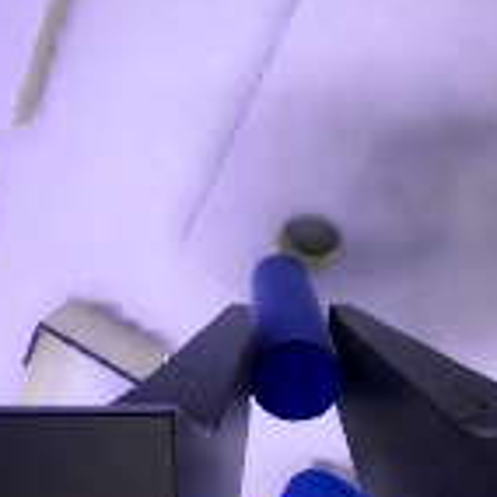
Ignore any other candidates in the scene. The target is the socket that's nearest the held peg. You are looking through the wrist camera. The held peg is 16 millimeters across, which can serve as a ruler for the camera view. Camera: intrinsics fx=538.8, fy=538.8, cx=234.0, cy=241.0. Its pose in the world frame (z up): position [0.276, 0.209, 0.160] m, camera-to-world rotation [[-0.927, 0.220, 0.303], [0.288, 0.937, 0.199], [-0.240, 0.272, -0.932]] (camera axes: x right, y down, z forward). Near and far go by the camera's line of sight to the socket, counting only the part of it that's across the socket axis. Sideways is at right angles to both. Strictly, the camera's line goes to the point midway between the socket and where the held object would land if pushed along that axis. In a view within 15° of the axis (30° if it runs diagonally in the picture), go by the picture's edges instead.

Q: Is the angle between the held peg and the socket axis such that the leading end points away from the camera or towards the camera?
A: away
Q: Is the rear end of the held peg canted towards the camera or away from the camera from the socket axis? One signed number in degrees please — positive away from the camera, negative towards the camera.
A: -5
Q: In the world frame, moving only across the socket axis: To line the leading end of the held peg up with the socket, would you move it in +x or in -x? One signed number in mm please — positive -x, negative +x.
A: 8.2
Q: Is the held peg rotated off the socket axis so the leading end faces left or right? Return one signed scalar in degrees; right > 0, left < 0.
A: -12
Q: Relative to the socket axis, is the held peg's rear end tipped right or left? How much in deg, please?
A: 12° right
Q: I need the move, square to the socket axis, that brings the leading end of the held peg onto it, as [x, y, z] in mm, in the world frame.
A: [-8.2, -6.3, 0.0]
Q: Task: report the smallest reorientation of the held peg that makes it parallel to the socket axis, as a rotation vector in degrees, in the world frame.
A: [4, 12, 0]
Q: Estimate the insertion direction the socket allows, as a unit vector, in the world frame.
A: [0.00, 0.00, -1.00]
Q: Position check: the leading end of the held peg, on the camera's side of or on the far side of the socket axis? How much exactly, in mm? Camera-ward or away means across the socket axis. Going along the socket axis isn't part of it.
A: 10.0 mm to the far side
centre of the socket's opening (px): (308, 243)
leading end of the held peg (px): (280, 282)
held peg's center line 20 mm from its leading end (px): (285, 313)
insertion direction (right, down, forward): [0.24, -0.27, 0.93]
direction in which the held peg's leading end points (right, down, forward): [0.03, -0.28, 0.96]
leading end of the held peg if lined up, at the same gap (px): (304, 252)
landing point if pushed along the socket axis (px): (285, 271)
